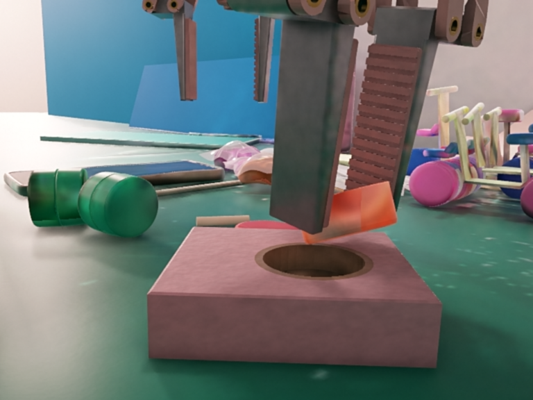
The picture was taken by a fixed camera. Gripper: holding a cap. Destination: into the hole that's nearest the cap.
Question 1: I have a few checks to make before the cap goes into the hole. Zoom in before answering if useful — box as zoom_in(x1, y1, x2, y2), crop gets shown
zoom_in(170, 130, 440, 400)
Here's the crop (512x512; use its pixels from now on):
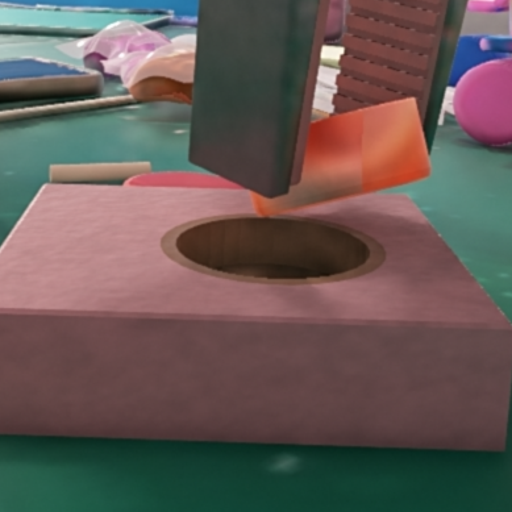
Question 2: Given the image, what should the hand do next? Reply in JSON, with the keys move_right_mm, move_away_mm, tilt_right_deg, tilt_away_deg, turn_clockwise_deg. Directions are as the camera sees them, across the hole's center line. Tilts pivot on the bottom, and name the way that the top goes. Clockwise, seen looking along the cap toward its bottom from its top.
{"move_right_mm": -12.3, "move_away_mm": -8.1, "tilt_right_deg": 17, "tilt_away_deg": -15, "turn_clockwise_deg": 0}
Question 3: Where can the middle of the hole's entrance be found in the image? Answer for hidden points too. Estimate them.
(271, 245)
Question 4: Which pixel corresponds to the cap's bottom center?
(343, 198)
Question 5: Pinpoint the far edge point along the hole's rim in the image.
(275, 218)
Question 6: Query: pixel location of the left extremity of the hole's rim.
(174, 238)
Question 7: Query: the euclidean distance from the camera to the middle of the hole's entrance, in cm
16.6 cm
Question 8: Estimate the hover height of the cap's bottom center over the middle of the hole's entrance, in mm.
7.1 mm
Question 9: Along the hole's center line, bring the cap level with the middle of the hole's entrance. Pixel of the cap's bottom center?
(341, 235)
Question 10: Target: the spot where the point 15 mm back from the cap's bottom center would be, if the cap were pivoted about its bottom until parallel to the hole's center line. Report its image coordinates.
(348, 116)
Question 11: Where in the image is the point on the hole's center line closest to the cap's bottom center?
(272, 205)
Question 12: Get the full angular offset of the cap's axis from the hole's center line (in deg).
22°
